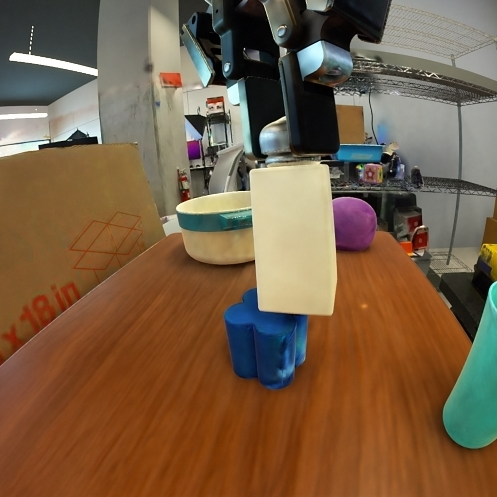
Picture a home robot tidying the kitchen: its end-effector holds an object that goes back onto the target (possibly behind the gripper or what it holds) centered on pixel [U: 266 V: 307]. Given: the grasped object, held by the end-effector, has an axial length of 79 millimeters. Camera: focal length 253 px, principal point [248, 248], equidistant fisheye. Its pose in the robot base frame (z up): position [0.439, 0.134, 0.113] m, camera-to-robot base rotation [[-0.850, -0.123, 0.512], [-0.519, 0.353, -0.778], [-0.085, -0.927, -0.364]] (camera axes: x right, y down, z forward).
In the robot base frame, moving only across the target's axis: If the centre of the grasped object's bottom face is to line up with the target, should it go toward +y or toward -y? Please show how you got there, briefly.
Move to the right ≈ -17.0 mm, along [-0.91, -0.42, 0.00]
Move further from the camera ≈ 3.0 mm, along [0.42, -0.91, 0.00]
y: -17.0 × -0.42 + 3.0 × -0.91 = 4.4 mm
Final answer: +y
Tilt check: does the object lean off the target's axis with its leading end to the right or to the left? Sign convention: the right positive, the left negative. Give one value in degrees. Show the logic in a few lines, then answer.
Leading end at [301, 295]
50 mm back along its center line: [295, 186]
If it were straight, that would be at [300, 186]
The difference has a component of 4.3 px to the left
At about 2.45 px/mm, that's 4.3 / 2.45 = 1.8 mm
Its tail end leans asin(1.8 / 50) = 2° that way, so its leading end points to the right
Final answer: 2
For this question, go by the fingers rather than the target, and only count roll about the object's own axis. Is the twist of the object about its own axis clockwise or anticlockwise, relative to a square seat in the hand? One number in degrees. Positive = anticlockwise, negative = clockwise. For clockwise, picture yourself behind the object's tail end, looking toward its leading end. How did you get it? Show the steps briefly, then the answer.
Across its leading end, its midline runs from [269, 293] to [335, 296]
Square in the fingers, that would run from [279, 285] to [327, 306]
So it's rolled about 34° anticlockwise
Final answer: 34
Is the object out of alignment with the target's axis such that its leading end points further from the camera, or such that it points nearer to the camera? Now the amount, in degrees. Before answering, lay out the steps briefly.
If it were straight, the object would be seen about 58° from end-on
It's seen about 61° from end-on
Its tail end leans 61 - 58 = 3° further from the camera, so its leading end points nearer to the camera
Final answer: 3 degrees nearer
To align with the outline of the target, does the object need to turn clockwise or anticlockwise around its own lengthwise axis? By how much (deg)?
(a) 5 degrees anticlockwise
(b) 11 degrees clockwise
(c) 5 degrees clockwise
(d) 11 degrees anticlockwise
b
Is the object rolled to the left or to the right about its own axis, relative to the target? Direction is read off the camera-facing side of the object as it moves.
Right
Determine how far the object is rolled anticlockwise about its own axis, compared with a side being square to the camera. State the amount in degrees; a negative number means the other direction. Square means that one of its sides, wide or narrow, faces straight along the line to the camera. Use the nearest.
-11
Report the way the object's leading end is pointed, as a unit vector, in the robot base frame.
[-0.06, 0.04, -1.00]
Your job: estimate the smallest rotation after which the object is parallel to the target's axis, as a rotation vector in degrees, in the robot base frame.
[-3, -3, 0]
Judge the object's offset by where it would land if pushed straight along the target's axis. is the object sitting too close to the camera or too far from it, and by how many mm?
too close to the camera, 3.0 mm
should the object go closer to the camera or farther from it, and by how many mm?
farther from the camera, 3.0 mm
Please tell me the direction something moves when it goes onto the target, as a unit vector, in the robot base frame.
[0.00, 0.00, -1.00]
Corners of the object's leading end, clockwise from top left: [278, 278], [337, 280], [332, 317], [257, 312]
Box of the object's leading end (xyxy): [257, 278, 337, 317]
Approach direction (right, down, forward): [0.08, 0.93, 0.36]
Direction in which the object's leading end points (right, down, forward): [0.11, 0.95, 0.30]
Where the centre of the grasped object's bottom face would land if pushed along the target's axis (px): [301, 310]
